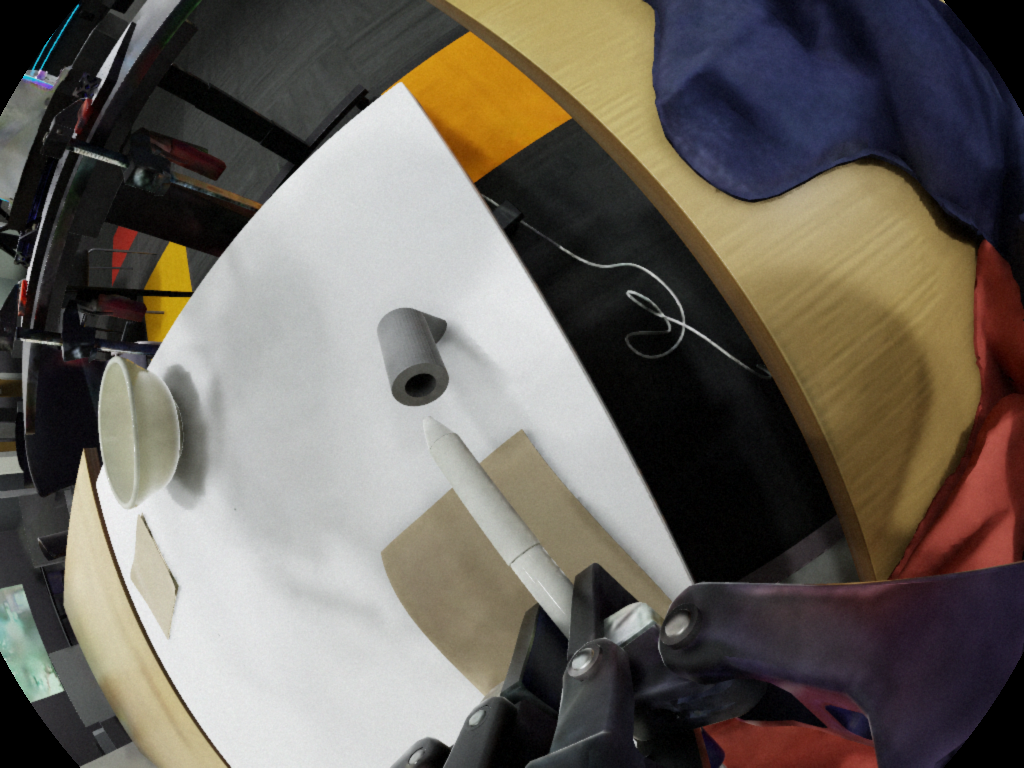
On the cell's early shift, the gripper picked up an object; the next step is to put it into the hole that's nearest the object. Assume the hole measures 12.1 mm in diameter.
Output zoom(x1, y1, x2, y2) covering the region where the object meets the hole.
zoom(330, 300, 590, 560)
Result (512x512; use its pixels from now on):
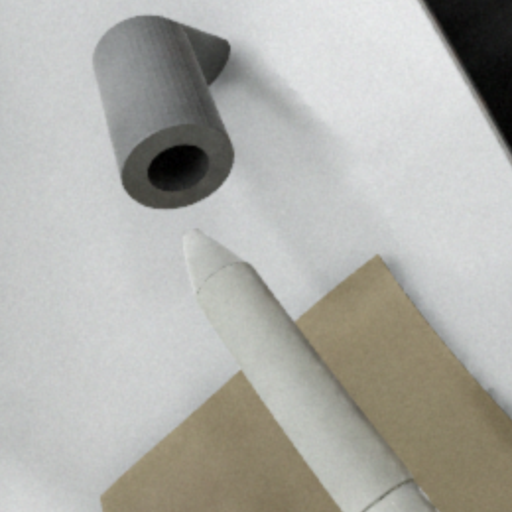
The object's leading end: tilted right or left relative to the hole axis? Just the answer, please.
left
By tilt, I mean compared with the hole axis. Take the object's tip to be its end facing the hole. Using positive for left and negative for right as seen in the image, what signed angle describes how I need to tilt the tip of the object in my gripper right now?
-13°
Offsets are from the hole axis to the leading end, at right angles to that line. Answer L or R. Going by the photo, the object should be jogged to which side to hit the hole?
R
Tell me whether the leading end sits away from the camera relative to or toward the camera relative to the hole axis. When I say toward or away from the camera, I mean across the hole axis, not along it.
toward
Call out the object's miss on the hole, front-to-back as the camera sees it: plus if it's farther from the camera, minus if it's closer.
-8.5 mm
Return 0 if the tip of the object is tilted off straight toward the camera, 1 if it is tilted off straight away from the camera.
0
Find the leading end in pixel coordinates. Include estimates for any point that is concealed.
(190, 235)
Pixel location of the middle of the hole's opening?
(178, 168)
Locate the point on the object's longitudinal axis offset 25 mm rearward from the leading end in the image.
(274, 354)
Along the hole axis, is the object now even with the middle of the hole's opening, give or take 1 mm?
no
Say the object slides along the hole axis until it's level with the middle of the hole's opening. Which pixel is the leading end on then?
(159, 140)
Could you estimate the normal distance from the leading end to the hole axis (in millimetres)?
8.7 mm
